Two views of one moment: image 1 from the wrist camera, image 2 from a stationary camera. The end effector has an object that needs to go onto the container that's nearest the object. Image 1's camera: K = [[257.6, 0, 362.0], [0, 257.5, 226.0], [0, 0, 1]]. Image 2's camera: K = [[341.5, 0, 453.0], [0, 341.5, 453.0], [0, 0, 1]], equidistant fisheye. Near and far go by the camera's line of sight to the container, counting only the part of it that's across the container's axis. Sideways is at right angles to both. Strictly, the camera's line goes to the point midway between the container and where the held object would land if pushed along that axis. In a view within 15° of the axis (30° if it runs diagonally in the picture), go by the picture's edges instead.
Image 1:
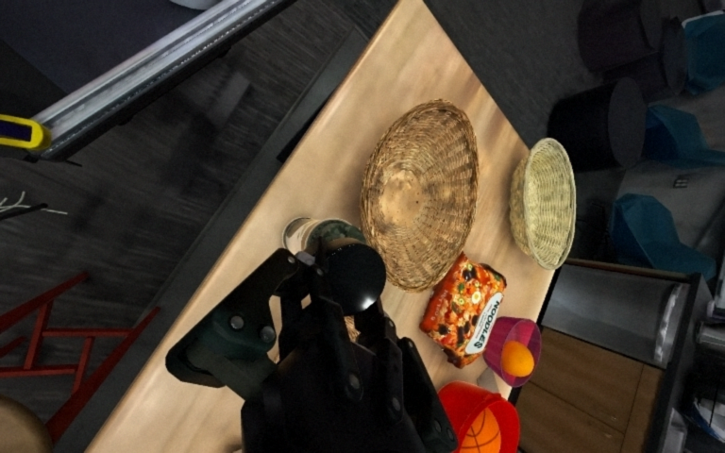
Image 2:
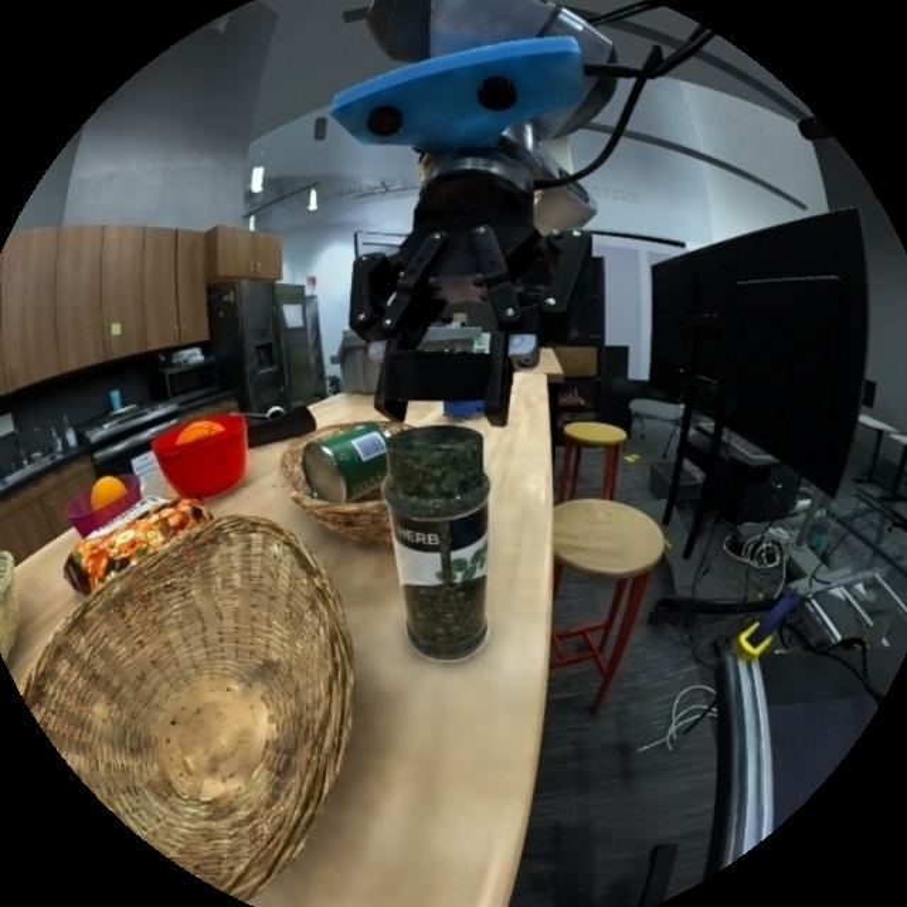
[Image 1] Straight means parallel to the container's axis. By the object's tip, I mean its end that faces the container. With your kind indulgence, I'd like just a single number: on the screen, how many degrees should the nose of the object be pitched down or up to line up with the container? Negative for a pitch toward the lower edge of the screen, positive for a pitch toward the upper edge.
-9°
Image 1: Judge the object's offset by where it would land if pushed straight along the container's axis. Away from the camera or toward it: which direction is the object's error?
Toward the camera.
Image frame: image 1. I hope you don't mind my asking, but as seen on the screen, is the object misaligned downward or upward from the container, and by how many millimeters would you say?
Downward, 14.4 mm
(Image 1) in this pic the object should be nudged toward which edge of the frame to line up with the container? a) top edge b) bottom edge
a
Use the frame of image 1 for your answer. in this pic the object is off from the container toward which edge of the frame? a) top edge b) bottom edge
b
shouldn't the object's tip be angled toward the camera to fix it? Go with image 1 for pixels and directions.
yes
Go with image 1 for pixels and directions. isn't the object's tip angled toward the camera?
no
